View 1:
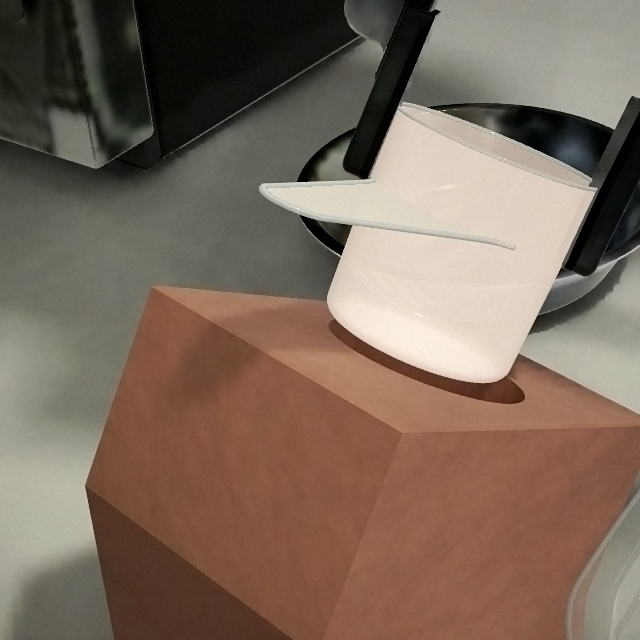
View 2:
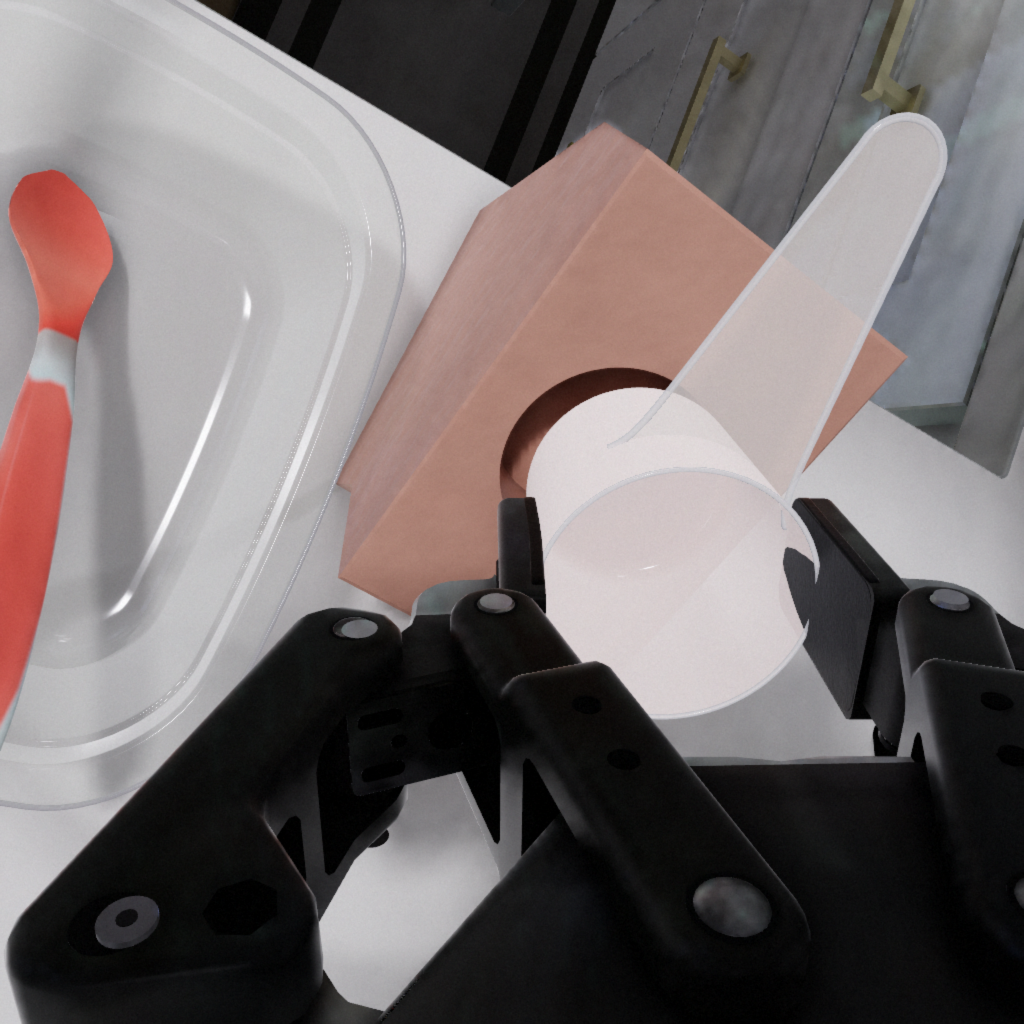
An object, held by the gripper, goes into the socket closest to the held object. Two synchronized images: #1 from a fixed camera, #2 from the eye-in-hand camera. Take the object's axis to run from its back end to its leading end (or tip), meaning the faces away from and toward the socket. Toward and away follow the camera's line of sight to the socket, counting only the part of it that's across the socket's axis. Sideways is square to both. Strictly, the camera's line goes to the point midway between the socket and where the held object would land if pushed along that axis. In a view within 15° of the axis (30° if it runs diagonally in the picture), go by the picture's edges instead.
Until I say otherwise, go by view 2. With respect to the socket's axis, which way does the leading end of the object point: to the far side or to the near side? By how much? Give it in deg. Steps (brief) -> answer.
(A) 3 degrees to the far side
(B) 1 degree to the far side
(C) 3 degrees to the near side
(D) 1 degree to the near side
If it were straight, the object would be seen about 29° from end-on
It's seen about 26° from end-on
Its back end leans 29 - 26 = 3° to the near side, so its leading end points to the far side
Answer: A

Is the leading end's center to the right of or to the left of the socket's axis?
Right

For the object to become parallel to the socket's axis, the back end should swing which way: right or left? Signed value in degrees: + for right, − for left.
1

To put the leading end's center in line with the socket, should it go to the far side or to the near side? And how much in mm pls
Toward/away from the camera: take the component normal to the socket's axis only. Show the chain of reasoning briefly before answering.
View 2: leading end at (630, 484), socket at (610, 473)
View 1: leading end at (413, 342), socket at (426, 359)
Let g be the gap along the axis, d the offset away from view 2's camera, and s the offset to the right in view 2
s ≈ 3.0 mm
In view 2 it looks 3.6 mm out along the axis: 0.47 g + 0.88 d - 0.01 s = 3.6
In view 1 it looks 2.5 mm out along the axis: 0.98 g + 0.18 d - 0.09 s = 2.5
Solving: g = 2.3 mm, d = 2.9 mm
Answer: 2.9 mm to the near side

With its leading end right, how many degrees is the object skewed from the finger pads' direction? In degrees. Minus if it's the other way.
-1

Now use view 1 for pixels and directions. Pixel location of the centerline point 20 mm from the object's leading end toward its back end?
(448, 262)

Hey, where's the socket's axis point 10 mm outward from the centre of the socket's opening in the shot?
(442, 318)

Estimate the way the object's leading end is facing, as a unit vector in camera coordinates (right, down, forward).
[-0.37, 0.90, 0.25]

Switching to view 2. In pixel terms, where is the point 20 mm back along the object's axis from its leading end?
(646, 526)

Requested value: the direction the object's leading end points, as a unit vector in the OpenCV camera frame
[-0.04, -0.43, 0.90]

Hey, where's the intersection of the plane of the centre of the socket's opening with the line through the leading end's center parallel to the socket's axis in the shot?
(628, 479)

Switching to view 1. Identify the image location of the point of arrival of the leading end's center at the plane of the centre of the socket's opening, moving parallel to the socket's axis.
(410, 351)
